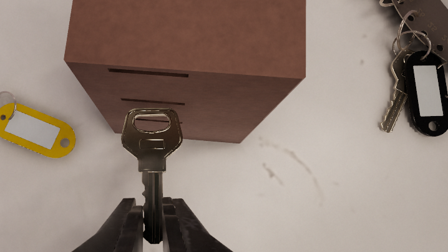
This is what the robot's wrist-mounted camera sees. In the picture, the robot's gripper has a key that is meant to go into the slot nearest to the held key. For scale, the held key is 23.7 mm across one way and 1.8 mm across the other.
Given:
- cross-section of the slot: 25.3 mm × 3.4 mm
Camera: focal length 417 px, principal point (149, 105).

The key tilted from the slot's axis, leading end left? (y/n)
yes
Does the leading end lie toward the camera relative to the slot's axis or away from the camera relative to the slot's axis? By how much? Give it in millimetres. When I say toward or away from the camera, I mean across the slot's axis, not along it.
away, 1.7 mm
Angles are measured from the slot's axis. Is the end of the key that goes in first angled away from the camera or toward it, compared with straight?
away
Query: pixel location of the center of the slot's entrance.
(152, 101)
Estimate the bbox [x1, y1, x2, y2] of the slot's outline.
[120, 98, 184, 105]
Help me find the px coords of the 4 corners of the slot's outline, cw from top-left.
(120, 98), (184, 103), (184, 105), (121, 100)
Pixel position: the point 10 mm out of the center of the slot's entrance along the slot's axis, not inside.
(150, 126)
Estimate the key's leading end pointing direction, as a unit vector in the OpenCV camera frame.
[-0.01, -0.92, 0.39]
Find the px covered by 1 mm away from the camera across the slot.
0.6
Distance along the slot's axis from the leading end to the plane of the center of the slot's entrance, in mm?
2.4 mm
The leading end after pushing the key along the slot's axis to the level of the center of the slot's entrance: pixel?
(152, 102)
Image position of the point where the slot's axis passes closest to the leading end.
(152, 107)
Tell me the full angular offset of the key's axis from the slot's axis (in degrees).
10 degrees
